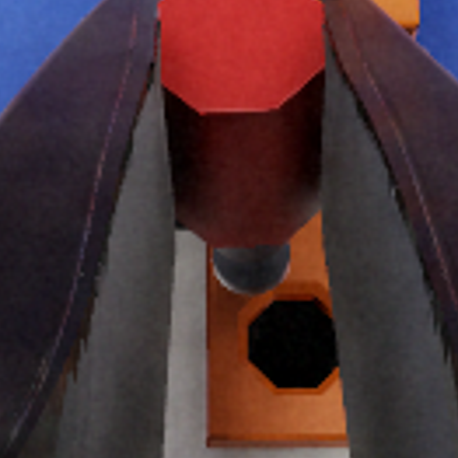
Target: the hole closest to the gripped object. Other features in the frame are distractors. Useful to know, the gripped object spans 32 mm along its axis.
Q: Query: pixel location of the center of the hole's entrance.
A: [295, 337]
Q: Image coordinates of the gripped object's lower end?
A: [253, 283]
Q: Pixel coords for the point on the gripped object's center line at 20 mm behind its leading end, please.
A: [243, 138]
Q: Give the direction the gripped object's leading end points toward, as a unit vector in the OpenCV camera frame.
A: [0.02, 0.63, 0.77]
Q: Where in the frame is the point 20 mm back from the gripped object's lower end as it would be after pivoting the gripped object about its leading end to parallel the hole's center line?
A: [273, 180]
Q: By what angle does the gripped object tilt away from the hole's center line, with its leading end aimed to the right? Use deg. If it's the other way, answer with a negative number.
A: 8
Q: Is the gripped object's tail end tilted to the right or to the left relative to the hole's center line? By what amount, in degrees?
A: Left, 8°
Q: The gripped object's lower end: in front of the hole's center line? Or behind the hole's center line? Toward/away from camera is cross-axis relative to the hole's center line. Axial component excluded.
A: Behind
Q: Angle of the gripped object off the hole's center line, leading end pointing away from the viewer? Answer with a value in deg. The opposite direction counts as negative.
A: -8
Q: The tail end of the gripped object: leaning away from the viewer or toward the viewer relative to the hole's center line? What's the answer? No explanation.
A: Away
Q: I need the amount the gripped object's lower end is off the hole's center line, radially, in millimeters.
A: 5.2 mm
